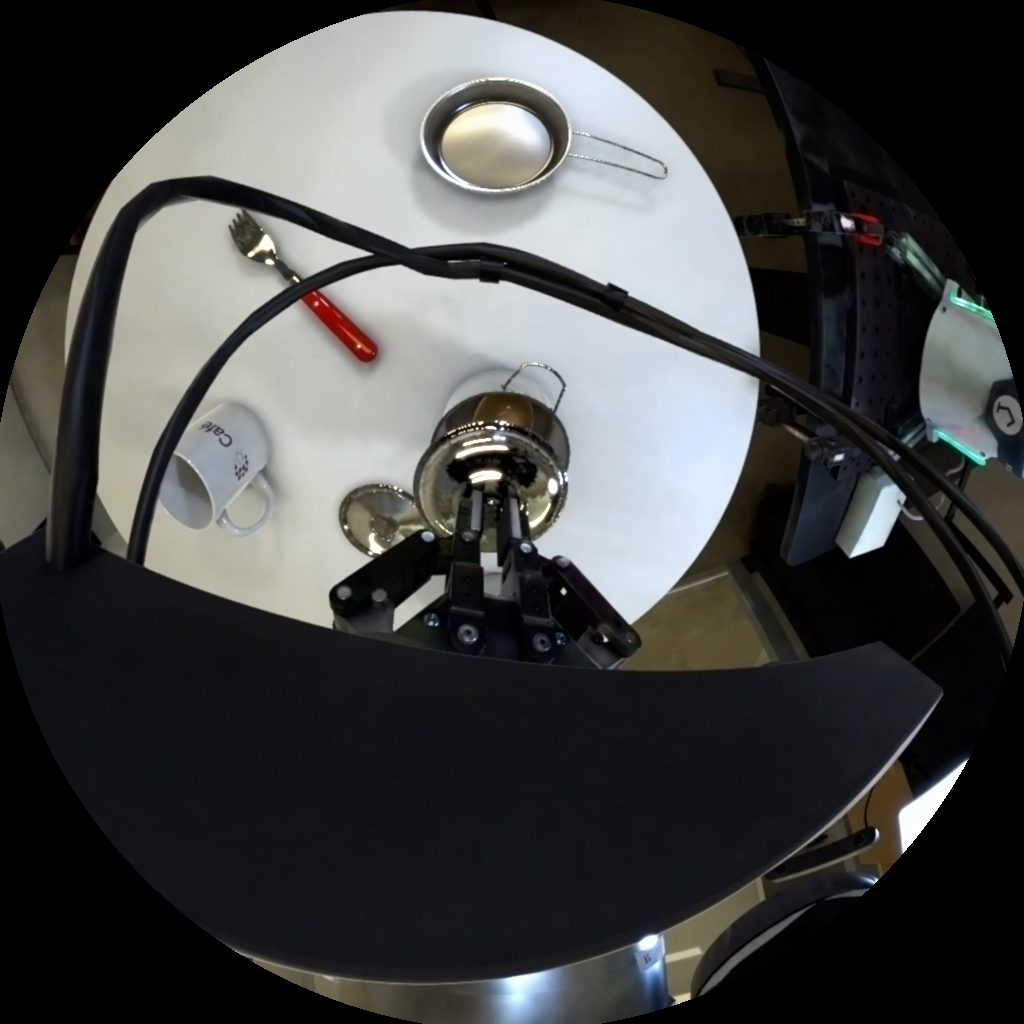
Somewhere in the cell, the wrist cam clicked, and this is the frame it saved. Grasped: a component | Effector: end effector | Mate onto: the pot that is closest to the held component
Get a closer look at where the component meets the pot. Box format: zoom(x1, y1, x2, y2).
zoom(370, 340, 660, 630)
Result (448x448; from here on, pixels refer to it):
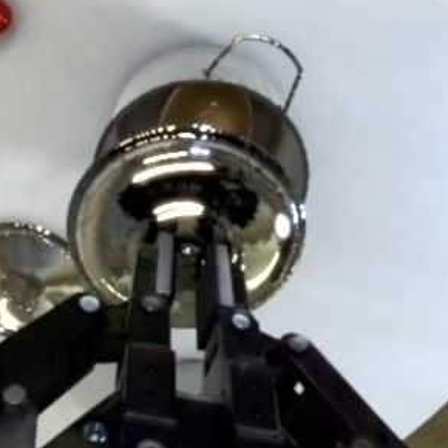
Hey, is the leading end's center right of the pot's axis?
no
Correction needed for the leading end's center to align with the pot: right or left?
right
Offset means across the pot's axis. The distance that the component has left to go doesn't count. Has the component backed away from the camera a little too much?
Yes
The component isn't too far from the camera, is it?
Yes, it is.
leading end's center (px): (185, 238)
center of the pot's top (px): (201, 183)
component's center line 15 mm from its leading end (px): (185, 259)
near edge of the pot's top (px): (201, 77)
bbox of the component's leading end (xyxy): [66, 124, 305, 327]
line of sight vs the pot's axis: 28 deg
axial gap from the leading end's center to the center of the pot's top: 28.7 mm
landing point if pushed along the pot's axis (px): (186, 202)
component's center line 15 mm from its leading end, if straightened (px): (185, 260)
